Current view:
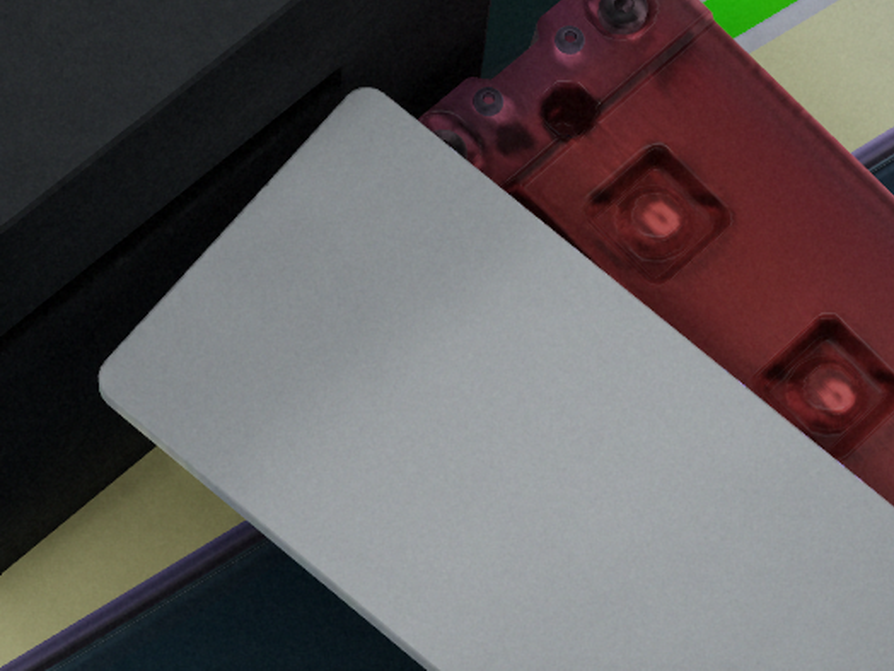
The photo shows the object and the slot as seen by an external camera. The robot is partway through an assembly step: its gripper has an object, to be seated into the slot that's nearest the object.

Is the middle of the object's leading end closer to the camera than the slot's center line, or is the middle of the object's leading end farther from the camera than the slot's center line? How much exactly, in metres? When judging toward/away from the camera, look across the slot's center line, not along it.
0.0032 m farther
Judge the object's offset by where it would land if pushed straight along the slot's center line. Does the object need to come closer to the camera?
Yes.
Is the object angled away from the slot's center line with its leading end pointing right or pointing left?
left
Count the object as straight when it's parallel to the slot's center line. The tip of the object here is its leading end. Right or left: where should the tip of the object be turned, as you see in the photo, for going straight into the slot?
right
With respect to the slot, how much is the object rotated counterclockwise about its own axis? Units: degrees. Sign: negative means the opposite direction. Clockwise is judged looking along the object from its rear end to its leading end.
0
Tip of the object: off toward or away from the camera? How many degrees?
Toward, 6°
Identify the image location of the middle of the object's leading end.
[228, 229]
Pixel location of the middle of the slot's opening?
[174, 210]
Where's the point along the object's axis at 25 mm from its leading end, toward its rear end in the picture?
[372, 348]
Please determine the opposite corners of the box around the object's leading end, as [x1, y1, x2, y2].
[91, 80, 359, 384]
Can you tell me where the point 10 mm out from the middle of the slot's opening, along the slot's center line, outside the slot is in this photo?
[224, 263]
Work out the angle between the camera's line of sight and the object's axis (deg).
79
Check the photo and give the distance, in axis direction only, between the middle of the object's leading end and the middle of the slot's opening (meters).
0.0060
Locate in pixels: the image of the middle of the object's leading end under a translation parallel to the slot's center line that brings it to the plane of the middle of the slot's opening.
[198, 198]
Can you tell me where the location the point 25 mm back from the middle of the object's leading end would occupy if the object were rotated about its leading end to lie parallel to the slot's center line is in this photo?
[352, 363]
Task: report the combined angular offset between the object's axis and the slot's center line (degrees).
10
